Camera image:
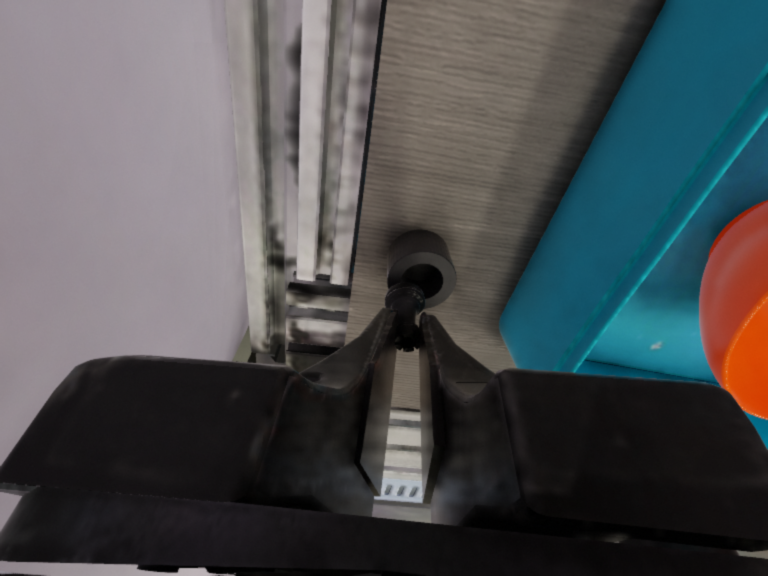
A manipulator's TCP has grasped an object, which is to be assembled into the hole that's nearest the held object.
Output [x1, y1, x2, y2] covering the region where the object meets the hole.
[340, 220, 480, 360]
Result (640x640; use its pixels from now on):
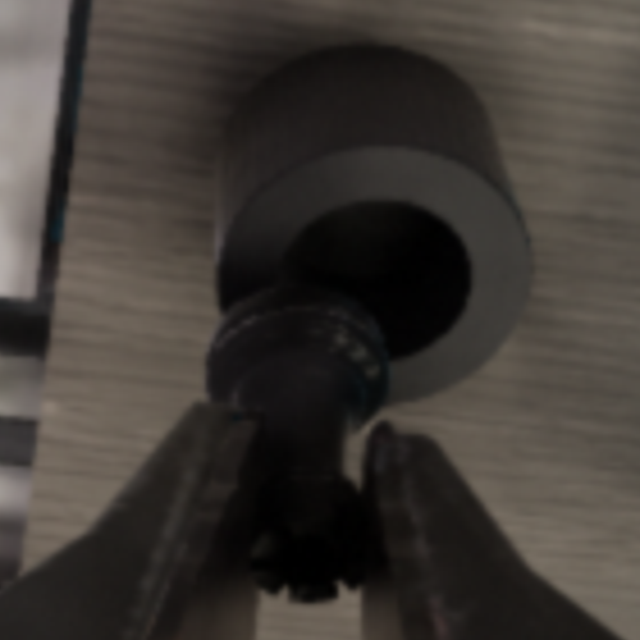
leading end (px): [294, 350]
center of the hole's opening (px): [374, 284]
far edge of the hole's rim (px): [381, 362]
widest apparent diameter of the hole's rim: 197 px
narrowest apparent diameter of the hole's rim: 162 px
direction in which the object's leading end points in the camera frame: [-0.01, -0.64, 0.76]
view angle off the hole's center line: 33.6°
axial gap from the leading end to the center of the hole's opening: 0.4 cm
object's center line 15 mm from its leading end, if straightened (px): [302, 446]

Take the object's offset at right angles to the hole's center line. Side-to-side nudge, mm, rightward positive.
8 mm

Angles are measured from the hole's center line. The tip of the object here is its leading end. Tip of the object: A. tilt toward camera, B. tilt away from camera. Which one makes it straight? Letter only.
B

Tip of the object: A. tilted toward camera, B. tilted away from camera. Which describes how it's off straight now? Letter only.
A

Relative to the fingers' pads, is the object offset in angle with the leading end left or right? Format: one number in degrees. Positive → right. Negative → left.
-6.3

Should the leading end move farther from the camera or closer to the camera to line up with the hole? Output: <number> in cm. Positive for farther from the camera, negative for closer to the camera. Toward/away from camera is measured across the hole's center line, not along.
-0.4

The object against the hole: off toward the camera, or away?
away
